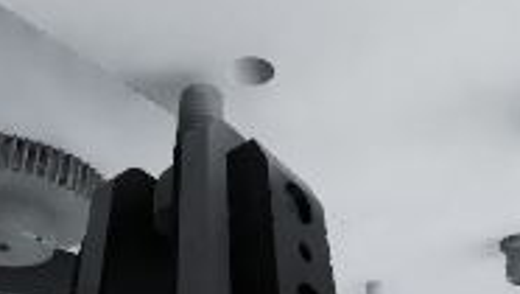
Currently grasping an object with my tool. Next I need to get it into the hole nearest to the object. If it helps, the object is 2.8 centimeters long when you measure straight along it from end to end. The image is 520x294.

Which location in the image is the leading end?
(201, 98)
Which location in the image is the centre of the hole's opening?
(250, 72)
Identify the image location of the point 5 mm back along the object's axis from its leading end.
(200, 118)
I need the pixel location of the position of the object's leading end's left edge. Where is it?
(180, 97)
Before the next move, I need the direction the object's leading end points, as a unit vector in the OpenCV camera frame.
[0.03, -0.78, 0.63]
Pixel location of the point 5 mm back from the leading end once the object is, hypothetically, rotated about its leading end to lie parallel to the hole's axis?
(200, 121)
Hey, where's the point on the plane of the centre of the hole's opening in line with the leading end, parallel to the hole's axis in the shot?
(203, 74)
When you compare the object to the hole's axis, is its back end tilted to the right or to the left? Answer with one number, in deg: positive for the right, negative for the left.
-1
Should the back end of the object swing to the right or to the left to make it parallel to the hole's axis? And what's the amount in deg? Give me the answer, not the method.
1 deg right
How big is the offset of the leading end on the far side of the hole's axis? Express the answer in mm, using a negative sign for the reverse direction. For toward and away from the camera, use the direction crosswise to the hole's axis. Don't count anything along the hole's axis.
1.2
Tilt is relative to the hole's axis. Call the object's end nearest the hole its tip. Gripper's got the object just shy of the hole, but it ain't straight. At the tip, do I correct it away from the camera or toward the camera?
Toward
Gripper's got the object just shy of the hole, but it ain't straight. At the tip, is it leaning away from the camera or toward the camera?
Away
